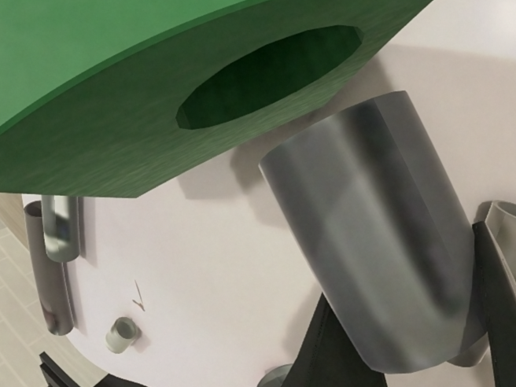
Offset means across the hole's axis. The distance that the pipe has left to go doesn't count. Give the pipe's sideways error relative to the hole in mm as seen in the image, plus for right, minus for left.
+8.3 mm

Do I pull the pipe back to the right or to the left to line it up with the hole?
left

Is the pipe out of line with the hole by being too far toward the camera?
No

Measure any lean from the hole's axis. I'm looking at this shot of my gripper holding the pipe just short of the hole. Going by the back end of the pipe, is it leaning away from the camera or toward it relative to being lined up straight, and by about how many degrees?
Toward the camera, 5°

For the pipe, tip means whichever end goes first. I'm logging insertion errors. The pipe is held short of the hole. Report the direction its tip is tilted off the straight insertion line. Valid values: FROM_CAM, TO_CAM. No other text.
FROM_CAM

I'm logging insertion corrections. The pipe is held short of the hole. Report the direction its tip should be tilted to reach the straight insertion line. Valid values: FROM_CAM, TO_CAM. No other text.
TO_CAM
